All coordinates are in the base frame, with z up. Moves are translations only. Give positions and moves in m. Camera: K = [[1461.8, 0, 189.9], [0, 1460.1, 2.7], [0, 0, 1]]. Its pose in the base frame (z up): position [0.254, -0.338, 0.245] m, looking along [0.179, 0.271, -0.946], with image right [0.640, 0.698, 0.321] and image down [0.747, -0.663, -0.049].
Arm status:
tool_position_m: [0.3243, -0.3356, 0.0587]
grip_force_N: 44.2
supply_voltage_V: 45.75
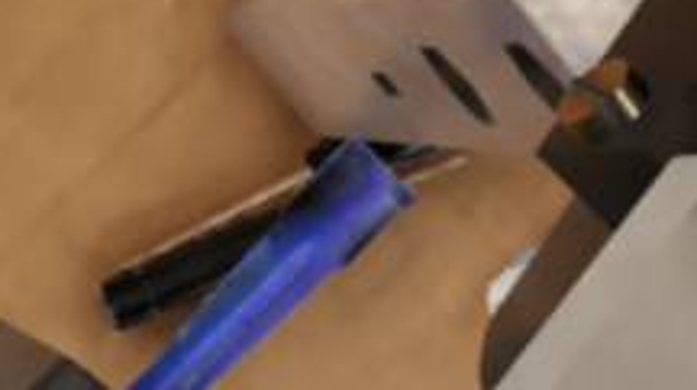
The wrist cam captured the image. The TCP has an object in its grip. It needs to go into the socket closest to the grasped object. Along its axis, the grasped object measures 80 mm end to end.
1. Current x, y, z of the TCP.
[0.3243, -0.3356, 0.0587]
